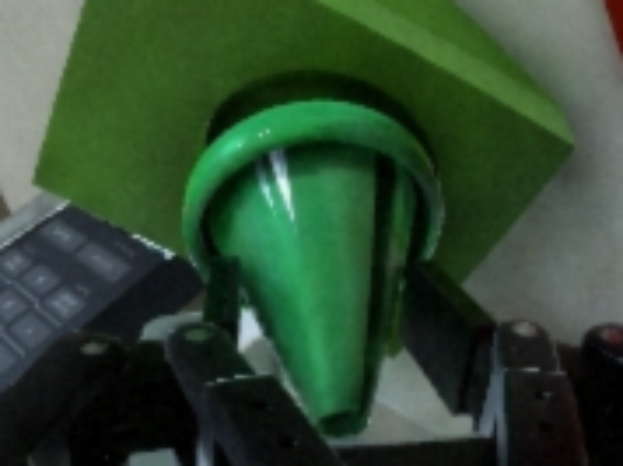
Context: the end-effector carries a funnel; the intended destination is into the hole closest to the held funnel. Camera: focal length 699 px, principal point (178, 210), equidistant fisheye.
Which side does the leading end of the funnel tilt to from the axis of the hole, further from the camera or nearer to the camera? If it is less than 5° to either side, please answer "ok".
ok
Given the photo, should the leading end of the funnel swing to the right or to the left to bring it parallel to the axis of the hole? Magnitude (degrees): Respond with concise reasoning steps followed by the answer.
Leading end at (311, 209)
50 mm back along its center line: (332, 353)
If it were straight, that would be at (279, 339)
The difference has a component of 55.9 px to the right
At about 4.48 px/mm, that's 55.9 / 4.48 = 12.5 mm
Its tail end leans asin(12.5 / 50) = 14° that way, so its leading end points to the left
Answer: 14° right
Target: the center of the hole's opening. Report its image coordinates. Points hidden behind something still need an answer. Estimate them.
(315, 184)
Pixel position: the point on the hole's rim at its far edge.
(293, 274)
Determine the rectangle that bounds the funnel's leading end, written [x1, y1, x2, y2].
[184, 100, 435, 296]
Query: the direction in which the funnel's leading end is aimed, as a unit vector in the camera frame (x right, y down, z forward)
[0.04, -0.64, 0.76]
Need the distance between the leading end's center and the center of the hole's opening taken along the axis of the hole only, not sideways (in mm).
10.4
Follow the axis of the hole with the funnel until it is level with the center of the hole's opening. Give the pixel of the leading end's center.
(316, 188)
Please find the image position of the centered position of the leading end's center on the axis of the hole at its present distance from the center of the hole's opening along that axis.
(310, 204)
